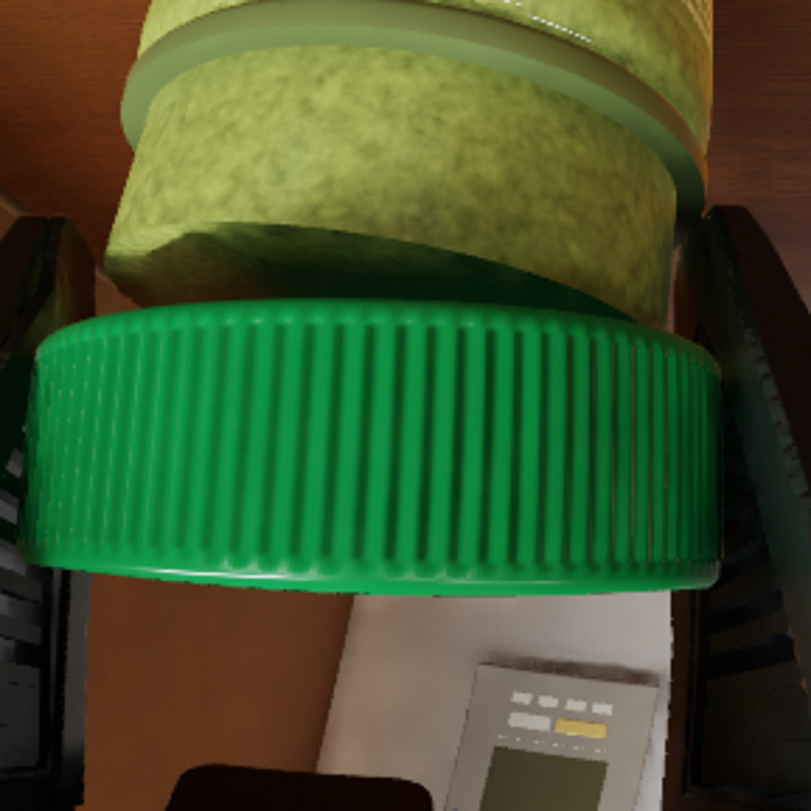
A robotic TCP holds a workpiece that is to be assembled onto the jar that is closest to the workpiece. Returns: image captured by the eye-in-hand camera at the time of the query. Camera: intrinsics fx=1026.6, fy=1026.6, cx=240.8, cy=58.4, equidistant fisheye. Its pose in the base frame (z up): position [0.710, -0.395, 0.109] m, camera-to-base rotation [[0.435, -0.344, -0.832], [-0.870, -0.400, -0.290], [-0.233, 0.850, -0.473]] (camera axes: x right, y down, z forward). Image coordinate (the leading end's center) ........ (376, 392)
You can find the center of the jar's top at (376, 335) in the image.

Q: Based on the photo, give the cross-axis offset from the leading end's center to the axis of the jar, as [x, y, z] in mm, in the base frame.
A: [-4.2, -1.2, 0.0]
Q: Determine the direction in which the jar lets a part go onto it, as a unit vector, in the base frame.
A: [0.00, 0.00, -1.00]
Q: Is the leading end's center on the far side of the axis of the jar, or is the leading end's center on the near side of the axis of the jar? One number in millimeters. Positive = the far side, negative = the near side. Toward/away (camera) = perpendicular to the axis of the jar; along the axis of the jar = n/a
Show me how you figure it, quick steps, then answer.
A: Leading end at (376, 392), jar at (376, 335)
Gap along the axis ≈ 7.0 mm
Pushed straight on, it lands at (389, 327)
Its miss has a component of 10.7 px to the near side
Scale that way ≈ 2.51 px/mm
Offset = 10.7 / 2.51 = 4.3 mm
Answer: -4.3
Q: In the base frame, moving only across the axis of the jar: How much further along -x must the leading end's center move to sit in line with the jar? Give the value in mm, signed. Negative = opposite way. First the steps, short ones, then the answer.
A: Move right ≈ -1.1 mm, along [0.52, -0.86, 0.00]
Move to the far side ≈ 4.3 mm, along [-0.86, -0.52, 0.00]
x: -1.1 × 0.52 + 4.3 × -0.86 = -4.3 mm
Answer: +4.3
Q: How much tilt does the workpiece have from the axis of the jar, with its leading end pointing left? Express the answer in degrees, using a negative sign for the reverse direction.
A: +9
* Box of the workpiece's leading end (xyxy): [36, 297, 717, 442]
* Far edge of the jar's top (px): (366, 392)
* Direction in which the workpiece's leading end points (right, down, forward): [0.08, -0.87, 0.49]
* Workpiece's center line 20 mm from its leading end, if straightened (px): (333, 588)
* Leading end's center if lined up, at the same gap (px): (363, 398)
